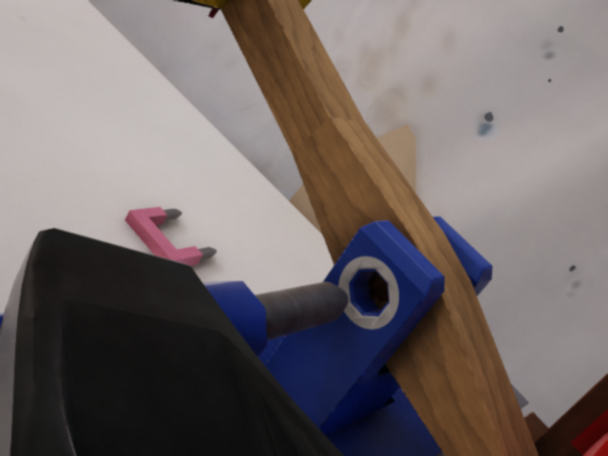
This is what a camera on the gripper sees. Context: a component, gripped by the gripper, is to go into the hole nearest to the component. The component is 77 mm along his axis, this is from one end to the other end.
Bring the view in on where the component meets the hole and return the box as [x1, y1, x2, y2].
[210, 200, 430, 420]
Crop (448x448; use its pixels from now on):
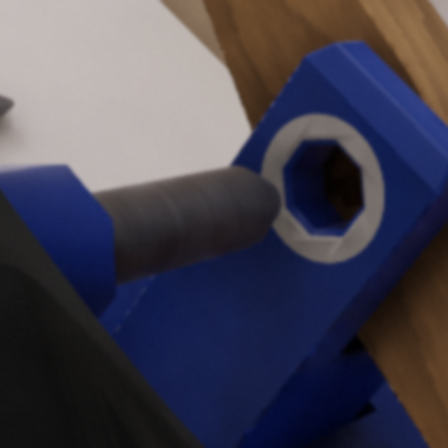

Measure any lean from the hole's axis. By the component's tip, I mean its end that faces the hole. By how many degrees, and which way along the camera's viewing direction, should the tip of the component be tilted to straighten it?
8° toward the camera

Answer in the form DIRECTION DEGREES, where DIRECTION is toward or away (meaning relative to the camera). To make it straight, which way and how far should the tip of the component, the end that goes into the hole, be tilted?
toward 8

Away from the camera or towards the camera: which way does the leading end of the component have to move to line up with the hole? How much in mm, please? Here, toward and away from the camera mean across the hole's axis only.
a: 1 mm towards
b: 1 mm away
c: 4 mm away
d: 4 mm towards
d

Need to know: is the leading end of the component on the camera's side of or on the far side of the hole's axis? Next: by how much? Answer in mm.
4 mm to the far side
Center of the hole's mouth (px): [321, 188]
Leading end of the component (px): [262, 201]
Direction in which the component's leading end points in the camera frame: [0.54, -0.03, 0.84]
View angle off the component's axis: 31°
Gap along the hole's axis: 5 mm
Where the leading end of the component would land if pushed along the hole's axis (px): [292, 194]
